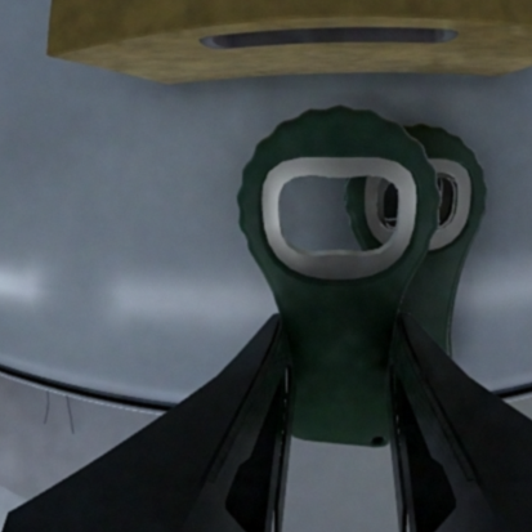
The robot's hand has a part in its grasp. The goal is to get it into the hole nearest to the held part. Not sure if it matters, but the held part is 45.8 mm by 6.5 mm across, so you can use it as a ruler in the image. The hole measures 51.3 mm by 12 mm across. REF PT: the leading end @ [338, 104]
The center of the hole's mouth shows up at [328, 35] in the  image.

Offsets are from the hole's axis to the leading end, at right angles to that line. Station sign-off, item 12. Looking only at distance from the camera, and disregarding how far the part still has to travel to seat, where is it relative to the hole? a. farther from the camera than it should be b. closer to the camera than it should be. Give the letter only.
b
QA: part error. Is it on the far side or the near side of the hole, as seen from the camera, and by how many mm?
Near side, 3 mm
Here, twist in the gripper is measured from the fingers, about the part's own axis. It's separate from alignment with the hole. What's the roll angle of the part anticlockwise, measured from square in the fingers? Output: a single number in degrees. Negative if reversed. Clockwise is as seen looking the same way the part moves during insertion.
0
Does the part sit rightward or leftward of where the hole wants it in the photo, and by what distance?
Rightward, 2 mm
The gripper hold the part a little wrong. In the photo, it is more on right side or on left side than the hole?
Right side
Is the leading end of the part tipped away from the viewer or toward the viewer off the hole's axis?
toward
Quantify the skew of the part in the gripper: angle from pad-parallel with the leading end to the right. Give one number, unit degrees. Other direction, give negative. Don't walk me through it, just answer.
-1
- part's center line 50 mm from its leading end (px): [342, 310]
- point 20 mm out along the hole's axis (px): [330, 125]
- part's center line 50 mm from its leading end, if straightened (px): [342, 326]
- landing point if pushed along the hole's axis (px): [336, 31]
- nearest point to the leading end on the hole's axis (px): [329, 106]
